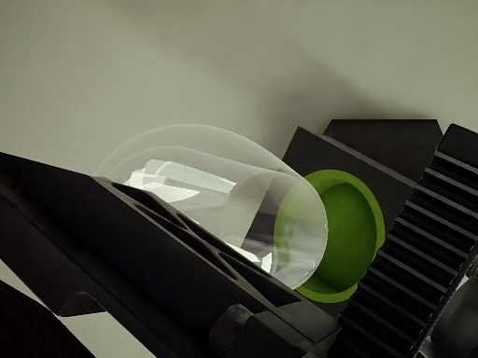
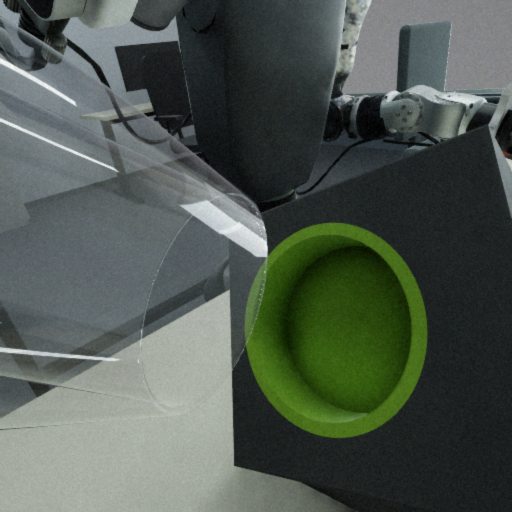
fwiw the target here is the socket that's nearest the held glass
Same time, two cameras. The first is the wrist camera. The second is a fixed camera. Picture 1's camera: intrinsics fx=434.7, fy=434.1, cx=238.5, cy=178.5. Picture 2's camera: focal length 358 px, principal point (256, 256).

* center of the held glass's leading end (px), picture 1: (268, 229)
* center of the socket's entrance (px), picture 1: (323, 234)
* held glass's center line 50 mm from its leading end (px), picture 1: (201, 222)
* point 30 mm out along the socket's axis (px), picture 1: (288, 230)
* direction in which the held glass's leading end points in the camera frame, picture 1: [0.55, 0.15, 0.82]
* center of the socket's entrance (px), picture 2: (318, 323)
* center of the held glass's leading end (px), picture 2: (193, 293)
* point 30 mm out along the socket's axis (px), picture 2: (261, 320)
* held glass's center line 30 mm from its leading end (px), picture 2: (71, 255)
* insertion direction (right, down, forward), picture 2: [0.68, 0.17, 0.71]
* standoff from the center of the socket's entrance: 52 mm
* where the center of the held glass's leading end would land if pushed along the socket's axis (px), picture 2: (310, 306)
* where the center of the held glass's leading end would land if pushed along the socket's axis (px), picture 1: (334, 236)

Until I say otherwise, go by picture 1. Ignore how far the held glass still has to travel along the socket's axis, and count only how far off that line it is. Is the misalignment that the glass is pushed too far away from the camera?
No

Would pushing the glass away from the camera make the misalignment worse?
No

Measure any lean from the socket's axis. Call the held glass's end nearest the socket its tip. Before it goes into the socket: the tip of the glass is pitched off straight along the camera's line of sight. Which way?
Away from the lens

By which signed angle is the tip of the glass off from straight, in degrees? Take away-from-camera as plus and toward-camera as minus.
+13°

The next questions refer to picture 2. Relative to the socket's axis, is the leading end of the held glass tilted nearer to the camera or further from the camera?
nearer

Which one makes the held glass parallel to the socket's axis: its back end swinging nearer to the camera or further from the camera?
nearer
